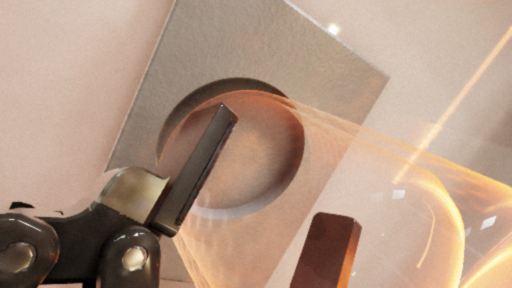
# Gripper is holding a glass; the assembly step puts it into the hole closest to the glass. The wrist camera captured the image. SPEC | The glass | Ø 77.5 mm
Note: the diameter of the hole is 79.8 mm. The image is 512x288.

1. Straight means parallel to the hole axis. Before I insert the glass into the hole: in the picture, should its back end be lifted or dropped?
Dropped
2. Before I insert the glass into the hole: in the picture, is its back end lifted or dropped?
Lifted
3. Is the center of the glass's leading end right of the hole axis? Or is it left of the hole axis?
left
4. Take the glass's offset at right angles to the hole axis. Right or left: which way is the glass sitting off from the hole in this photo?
left
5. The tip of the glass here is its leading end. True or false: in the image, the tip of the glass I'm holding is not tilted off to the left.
False
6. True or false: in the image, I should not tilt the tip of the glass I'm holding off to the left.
True
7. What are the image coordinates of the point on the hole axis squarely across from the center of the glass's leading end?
(248, 172)
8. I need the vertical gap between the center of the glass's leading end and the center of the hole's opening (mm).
20 mm
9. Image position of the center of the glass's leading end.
(245, 175)
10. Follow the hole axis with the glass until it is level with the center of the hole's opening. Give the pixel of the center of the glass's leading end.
(233, 157)
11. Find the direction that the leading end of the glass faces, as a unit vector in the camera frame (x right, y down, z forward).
[-0.43, -0.25, 0.87]
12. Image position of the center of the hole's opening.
(236, 155)
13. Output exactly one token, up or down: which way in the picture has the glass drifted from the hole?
down
